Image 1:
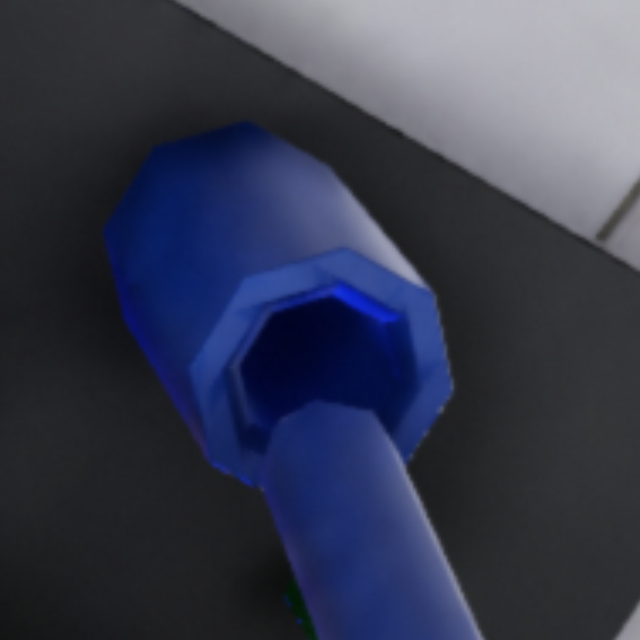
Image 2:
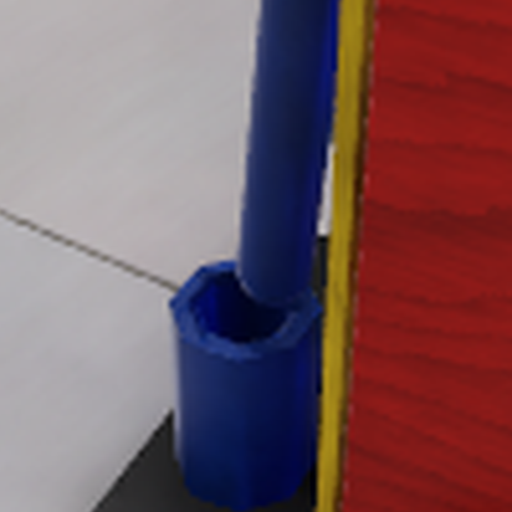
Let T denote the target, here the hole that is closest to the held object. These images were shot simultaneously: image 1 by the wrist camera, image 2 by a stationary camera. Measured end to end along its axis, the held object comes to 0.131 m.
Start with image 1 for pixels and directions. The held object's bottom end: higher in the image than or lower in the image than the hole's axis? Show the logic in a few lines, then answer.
Leading end at [320, 446], hole at [322, 380]
Gap along the axis ≈ 3.9 mm
Pushed straight in, it lands at [306, 425]
Its miss has a component of 43.5 px down in the image
Scale that way ≈ 13.42 px/mm
Offset = 43.5 / 13.42 = 3.2 mm
Answer: Lower

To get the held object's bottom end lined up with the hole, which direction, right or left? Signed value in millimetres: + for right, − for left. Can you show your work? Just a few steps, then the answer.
Leading end at [320, 446], hole at [322, 380]
Gap along the axis ≈ 3.9 mm
Pushed straight in, it lands at [306, 425]
Its miss has a component of 16.5 px left
Scale that way ≈ 14.01 px/mm
Offset = 16.5 / 14.01 = 1.2 mm
Answer: 1.2

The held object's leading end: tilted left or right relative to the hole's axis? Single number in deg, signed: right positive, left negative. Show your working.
Leading end at [320, 446]
20 mm back along its center line: [376, 580]
If it were straight, that would be at [397, 560]
The difference has a component of 21.1 px left
At about 15.15 px/mm, that's 21.1 / 15.15 = 1.4 mm
Its rear end leans asin(1.4 / 20) = 4° that way, so its leading end points right
Answer: 4

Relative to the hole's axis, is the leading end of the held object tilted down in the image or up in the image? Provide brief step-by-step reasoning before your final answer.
Leading end at [320, 446]
20 mm back along its center line: [376, 580]
If it were straight, that would be at [397, 560]
The difference has a component of 17.8 px down in the image
At about 14.25 px/mm, that's 17.8 / 14.25 = 1.2 mm
Its rear end leans asin(1.2 / 20) = 3° that way, so its leading end points up in the image
Answer: Up
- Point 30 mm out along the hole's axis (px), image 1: [441, 549]
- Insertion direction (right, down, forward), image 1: [-0.26, -0.43, 0.86]
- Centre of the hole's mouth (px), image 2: [246, 304]
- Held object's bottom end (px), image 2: [273, 286]
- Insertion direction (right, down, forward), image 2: [-0.13, 0.79, 0.60]
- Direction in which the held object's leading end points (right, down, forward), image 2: [-0.21, 0.75, 0.63]
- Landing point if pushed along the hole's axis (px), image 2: [272, 308]
